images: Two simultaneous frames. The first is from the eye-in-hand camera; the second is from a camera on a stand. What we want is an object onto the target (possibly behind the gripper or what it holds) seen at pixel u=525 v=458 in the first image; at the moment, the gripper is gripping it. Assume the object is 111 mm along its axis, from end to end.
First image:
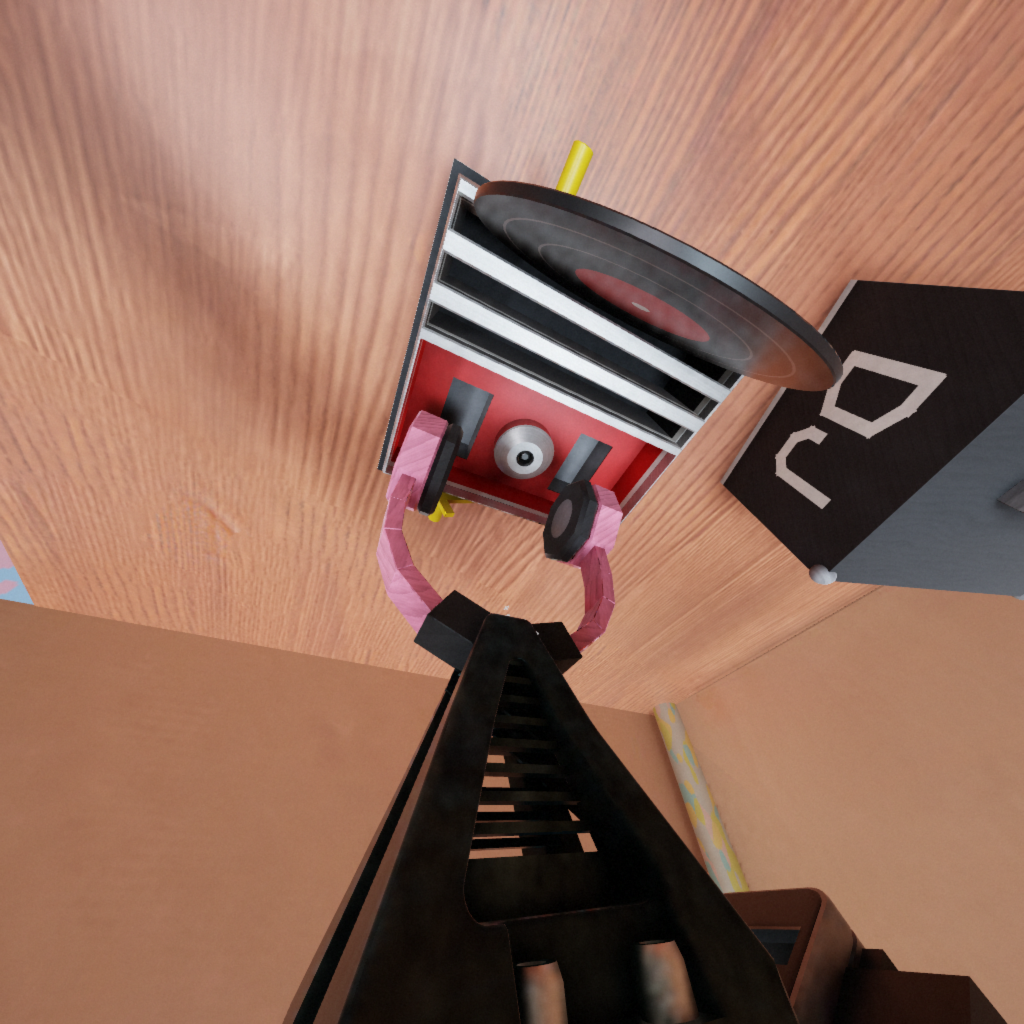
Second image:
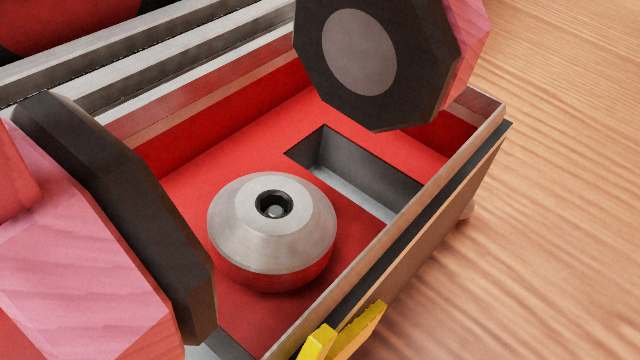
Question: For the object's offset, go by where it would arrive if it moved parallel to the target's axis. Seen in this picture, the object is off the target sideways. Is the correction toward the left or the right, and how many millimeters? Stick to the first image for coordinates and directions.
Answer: Toward the right, 11.1 mm
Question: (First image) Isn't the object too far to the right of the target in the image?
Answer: No
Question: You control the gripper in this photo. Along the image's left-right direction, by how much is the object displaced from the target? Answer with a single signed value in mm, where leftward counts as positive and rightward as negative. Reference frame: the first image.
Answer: +11.1 mm
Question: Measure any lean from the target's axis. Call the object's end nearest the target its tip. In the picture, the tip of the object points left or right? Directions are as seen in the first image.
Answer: right
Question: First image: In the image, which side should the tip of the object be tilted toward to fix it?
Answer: Left
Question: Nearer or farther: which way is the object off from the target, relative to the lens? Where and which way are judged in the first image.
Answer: Nearer
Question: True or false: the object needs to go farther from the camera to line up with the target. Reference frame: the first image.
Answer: True
